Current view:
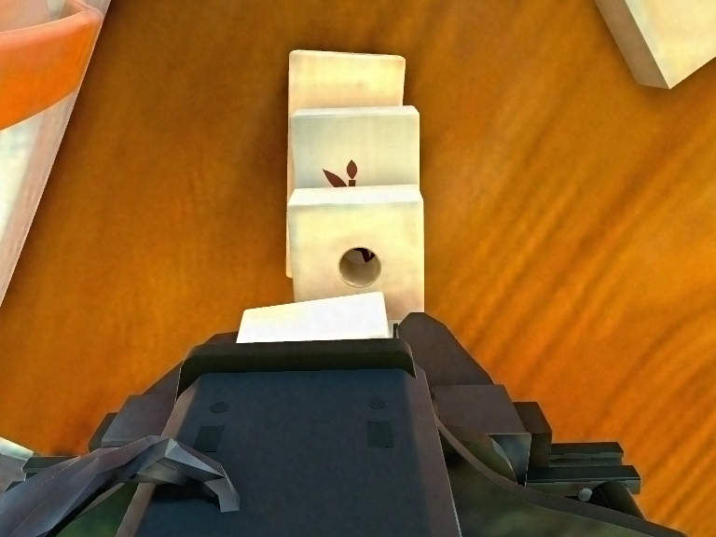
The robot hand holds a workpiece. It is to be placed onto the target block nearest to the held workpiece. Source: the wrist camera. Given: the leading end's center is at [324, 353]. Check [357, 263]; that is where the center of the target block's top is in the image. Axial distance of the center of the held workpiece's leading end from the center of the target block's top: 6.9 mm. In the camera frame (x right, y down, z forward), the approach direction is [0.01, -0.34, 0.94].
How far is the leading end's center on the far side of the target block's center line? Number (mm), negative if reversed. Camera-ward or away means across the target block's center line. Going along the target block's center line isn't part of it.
19.7
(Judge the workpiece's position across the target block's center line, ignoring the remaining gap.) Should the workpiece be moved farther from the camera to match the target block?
No
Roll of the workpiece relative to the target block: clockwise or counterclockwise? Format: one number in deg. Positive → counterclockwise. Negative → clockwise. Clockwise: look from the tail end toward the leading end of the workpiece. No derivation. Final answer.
6
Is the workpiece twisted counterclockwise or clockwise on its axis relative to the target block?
counterclockwise
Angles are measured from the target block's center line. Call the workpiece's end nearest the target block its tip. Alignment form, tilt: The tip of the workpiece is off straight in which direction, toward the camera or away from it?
The tip is off straight by 10° toward the camera.
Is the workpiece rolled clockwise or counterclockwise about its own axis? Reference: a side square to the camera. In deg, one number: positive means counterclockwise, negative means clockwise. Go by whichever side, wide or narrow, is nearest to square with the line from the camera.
12
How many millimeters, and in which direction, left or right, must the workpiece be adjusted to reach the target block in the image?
5.9 mm, right
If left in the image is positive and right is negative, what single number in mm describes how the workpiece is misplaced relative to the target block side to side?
+5.9 mm
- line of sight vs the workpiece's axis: 38°
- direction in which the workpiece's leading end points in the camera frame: [-0.02, -0.50, 0.86]
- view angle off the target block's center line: 20°
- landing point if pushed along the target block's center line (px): [325, 339]
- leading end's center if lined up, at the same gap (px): [357, 274]
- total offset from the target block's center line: 20.6 mm
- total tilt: 10°
